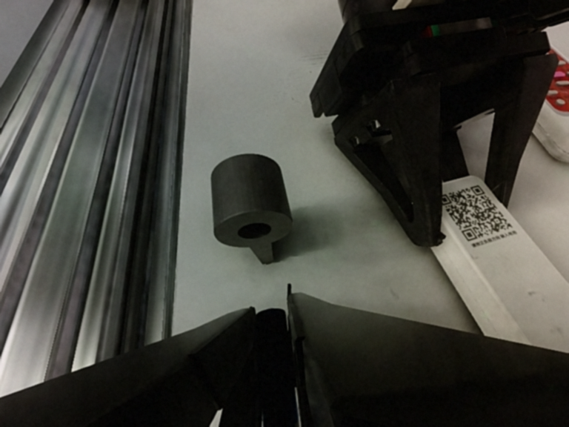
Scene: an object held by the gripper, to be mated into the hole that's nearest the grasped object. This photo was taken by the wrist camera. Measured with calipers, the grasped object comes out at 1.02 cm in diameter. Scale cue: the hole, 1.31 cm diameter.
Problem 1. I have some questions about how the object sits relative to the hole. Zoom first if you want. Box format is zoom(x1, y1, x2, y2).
zoom(140, 157, 410, 427)
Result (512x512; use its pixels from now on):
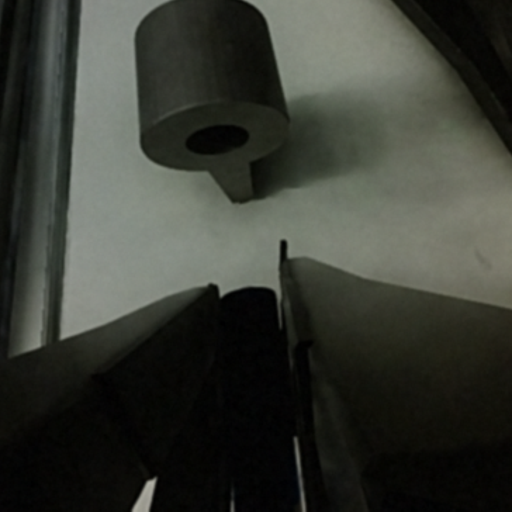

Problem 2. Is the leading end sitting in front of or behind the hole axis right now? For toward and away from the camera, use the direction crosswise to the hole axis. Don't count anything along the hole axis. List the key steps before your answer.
Leading end at (247, 288), hole at (217, 140)
Gap along the axis ≈ 29.0 mm
Pushed straight in, it lands at (226, 147)
Its miss has a component of 8.5 px away from the viewer
Scale that way ≈ 2.09 px/mm
Offset = 8.5 / 2.09 = 4.1 mm
Final answer: behind

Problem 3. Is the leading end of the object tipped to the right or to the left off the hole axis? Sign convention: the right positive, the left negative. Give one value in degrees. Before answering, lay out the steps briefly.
Leading end at (247, 288)
30 mm back along its center line: (267, 494)
If it were straight, that would be at (278, 489)
The difference has a component of 11.4 px to the left
At about 6.67 px/mm, that's 11.4 / 6.67 = 1.7 mm
Its tail end leans asin(1.7 / 30) = 3° that way, so its leading end points to the right
Final answer: 3

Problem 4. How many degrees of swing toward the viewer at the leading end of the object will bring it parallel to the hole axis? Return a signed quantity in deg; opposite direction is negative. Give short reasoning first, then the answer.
If it were straight, the object would be seen about 80° from end-on
It's seen about 74° from end-on
Its tail end leans 80 - 74 = 6° toward the viewer, so its leading end points away from the viewer
Final answer: 6
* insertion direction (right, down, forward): [-0.18, -0.85, 0.49]
